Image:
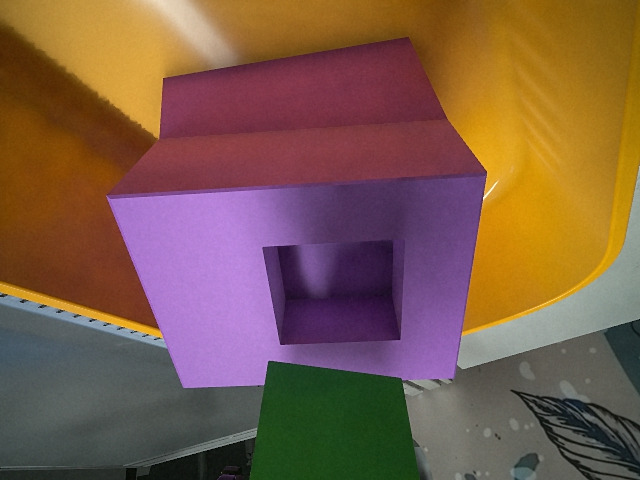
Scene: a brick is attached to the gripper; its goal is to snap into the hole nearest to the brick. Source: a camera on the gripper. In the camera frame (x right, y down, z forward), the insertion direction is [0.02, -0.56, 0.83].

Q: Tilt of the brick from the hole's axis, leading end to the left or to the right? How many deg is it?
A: 0°
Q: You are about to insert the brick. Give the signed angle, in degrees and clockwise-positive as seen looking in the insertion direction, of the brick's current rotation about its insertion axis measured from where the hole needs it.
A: +14°
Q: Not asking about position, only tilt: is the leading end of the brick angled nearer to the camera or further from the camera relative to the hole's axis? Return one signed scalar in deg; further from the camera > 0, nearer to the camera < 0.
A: 1
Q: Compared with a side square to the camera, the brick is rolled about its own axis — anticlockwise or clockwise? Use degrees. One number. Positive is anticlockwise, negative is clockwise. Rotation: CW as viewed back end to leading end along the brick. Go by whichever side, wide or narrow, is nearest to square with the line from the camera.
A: -10
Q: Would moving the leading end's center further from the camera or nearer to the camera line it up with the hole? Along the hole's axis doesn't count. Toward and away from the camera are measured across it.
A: nearer
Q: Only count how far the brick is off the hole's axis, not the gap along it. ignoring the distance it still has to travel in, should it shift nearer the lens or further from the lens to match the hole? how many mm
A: nearer the lens, 21.8 mm
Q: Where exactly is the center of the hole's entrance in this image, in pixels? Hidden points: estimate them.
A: (336, 297)
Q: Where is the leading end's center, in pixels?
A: (324, 410)
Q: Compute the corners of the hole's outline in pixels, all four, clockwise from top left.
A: (261, 246), (405, 239), (400, 340), (280, 345)
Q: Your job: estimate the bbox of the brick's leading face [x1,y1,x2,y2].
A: [256, 359, 402, 453]
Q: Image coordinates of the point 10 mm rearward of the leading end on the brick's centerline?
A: (323, 448)
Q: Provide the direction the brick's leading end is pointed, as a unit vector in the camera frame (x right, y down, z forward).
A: [0.02, -0.54, 0.84]
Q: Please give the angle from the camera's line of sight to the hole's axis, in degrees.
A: 42
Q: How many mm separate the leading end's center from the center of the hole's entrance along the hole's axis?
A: 18.2 mm
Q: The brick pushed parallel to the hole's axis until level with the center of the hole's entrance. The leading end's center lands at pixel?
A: (324, 354)
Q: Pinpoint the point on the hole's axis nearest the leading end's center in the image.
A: (338, 351)
